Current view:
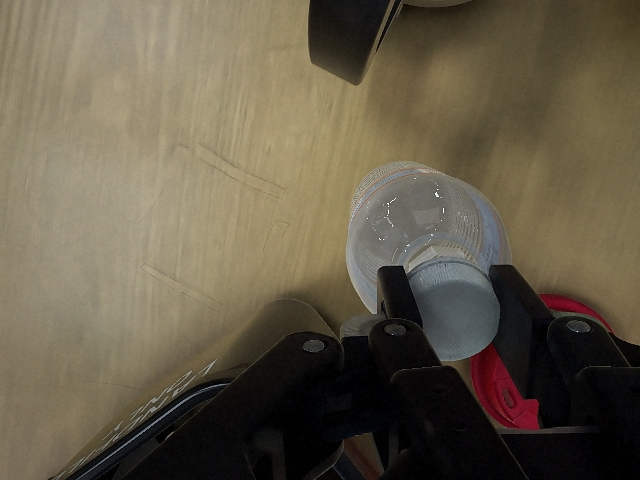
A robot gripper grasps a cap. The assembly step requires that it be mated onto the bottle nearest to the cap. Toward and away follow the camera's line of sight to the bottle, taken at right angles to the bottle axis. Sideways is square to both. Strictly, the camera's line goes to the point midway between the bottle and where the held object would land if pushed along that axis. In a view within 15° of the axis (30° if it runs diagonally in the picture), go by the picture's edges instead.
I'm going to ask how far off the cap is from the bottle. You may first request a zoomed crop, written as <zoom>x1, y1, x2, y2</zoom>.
<zoom>380, 250, 520, 390</zoom>
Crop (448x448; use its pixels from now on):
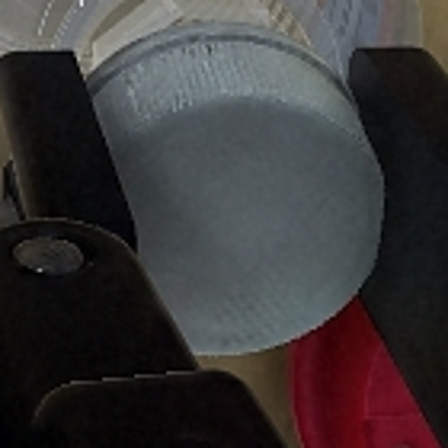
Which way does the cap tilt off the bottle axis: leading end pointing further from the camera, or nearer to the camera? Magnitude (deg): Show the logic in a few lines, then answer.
Leading end at (204, 158)
10 mm back along its center line: (225, 217)
If it were straight, that would be at (221, 190)
The difference has a component of 27.9 px further from the camera
At about 11.02 px/mm, that's 27.9 / 11.02 = 2.5 mm
Its rear end leans asin(2.5 / 10) = 14° that way, so its leading end points nearer to the camera
Final answer: 14° nearer
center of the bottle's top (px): (208, 116)
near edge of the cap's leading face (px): (133, 39)
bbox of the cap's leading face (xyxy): [48, 19, 362, 286]
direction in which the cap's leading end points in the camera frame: [0.01, -0.43, 0.90]
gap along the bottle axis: 11.4 mm
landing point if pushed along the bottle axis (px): (187, 125)
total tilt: 16°
